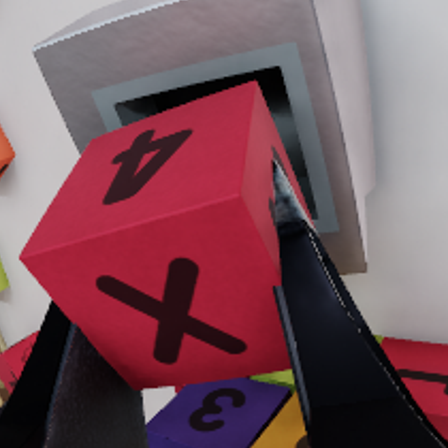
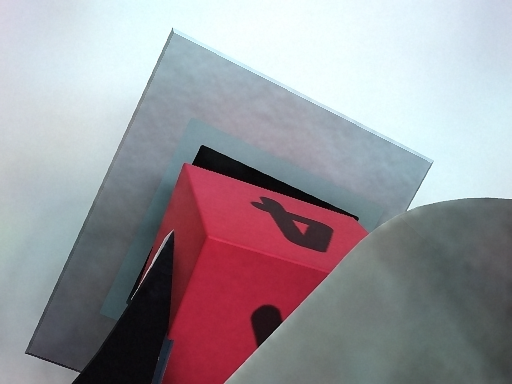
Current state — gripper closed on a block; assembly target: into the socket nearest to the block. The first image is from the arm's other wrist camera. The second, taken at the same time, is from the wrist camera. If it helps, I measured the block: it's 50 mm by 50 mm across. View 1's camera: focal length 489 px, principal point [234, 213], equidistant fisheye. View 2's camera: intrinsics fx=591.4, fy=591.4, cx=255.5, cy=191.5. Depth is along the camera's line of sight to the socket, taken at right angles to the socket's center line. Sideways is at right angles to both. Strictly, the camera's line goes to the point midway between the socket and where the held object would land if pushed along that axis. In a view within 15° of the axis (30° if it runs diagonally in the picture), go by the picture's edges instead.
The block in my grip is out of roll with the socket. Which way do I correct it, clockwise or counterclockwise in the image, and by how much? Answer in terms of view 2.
Clockwise, by 5°.
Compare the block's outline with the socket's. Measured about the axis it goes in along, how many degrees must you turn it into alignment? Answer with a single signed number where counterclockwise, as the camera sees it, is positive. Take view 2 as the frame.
-5 degrees
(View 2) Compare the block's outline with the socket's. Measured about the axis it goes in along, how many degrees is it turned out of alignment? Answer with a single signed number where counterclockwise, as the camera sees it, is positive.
+5 degrees
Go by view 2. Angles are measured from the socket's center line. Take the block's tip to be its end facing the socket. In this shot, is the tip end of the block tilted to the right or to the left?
It's tilted to the left.
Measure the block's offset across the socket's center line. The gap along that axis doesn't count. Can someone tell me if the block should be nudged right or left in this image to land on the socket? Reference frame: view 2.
It should be nudged right.
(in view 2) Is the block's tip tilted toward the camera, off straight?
Yes.
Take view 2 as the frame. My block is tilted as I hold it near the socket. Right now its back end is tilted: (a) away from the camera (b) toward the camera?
a
